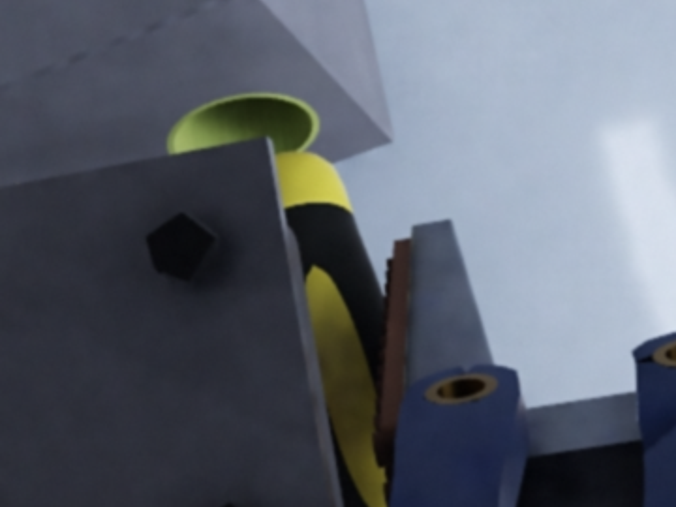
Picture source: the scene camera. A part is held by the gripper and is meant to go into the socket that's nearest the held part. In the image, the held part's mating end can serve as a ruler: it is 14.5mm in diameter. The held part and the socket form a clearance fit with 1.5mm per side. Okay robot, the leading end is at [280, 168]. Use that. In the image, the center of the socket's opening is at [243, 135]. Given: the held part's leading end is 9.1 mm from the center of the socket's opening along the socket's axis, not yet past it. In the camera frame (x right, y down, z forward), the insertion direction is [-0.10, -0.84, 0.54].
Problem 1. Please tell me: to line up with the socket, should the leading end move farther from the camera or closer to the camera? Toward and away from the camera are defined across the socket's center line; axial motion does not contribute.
Farther

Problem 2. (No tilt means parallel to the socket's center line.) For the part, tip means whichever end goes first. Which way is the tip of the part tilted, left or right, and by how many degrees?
Left, 4 degrees

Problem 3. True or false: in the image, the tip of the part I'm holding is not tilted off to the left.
False
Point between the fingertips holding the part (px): [331, 344]
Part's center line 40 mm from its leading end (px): [363, 469]
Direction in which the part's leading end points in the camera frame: [-0.16, -0.81, 0.56]
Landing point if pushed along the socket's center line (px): [268, 105]
